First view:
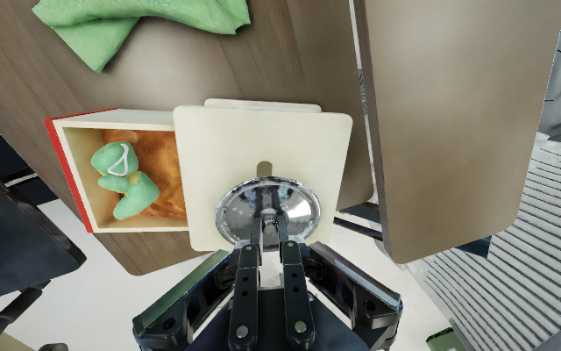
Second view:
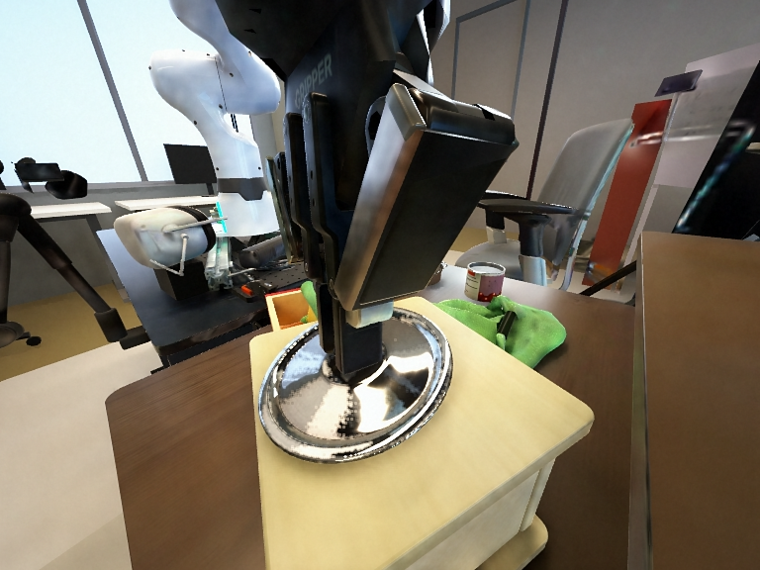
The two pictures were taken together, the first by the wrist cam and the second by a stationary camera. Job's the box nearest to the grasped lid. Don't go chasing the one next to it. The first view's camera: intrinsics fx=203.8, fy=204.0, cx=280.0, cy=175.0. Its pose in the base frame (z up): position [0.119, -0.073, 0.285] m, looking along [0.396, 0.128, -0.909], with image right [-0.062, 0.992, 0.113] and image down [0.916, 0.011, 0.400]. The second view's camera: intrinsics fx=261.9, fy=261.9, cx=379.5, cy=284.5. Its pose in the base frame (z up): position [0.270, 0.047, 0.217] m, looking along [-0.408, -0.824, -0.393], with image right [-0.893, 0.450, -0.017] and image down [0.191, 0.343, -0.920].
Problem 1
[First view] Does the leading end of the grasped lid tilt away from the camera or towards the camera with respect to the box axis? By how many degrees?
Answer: Towards, 12°
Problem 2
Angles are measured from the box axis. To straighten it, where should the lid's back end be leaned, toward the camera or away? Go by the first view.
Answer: It should be leaned toward the camera.
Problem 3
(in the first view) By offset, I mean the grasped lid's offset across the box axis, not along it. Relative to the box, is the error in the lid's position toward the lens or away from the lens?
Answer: Away from the lens
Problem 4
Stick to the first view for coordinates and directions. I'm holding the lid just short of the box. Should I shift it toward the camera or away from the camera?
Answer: I should shift it toward the camera.
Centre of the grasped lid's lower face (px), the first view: (269,218)
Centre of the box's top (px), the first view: (265,190)
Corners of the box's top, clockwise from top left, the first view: (169,104), (355,114), (328,247), (191,252)
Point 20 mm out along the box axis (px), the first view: (266,201)
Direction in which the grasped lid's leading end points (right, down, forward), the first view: [-0.10, -0.58, 0.81]
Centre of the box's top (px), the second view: (389,367)
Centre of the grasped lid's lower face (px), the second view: (355,363)
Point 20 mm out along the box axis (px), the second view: (389,339)
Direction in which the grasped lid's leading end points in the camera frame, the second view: [0.20, 0.86, 0.47]
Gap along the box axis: 14.5 mm
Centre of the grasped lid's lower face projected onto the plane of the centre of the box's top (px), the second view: (357,384)
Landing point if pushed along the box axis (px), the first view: (268,209)
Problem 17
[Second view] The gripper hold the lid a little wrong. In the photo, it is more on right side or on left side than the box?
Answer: Left side
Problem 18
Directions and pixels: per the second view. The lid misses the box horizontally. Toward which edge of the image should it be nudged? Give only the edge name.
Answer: right
